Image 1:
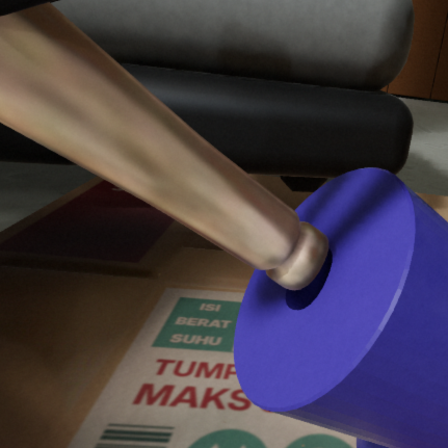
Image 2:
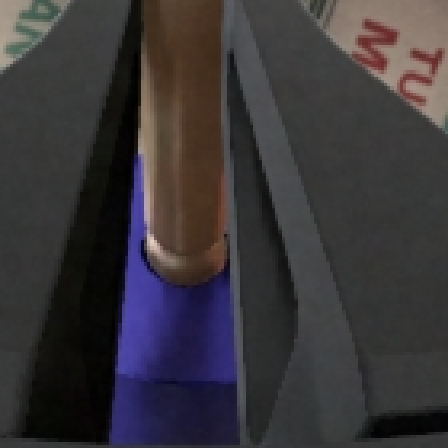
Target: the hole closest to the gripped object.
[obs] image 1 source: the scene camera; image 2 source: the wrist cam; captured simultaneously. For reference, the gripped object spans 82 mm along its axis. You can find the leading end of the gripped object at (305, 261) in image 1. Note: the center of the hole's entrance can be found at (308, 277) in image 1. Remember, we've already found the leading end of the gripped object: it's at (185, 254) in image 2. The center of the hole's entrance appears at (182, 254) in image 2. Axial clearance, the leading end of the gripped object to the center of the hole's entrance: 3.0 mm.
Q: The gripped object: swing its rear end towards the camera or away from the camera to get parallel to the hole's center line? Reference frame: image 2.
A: away
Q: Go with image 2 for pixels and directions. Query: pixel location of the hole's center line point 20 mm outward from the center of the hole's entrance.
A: (194, 179)
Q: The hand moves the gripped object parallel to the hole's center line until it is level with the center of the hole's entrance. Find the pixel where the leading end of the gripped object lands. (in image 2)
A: (184, 265)
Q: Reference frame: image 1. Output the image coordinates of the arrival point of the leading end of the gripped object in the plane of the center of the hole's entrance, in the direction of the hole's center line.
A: (315, 267)
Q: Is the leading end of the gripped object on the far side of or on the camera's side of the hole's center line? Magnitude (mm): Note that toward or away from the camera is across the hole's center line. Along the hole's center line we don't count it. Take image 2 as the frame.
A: camera's side, 2.7 mm
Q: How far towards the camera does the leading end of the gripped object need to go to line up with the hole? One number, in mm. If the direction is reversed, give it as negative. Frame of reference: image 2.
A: -2.7
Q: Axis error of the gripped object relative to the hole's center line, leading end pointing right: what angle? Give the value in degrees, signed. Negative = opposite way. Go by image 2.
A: 6
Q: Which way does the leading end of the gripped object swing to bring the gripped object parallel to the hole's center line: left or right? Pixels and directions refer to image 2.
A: left
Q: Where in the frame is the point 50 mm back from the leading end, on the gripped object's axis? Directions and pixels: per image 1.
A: (74, 98)
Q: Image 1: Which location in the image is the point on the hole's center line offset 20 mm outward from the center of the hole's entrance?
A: (233, 234)
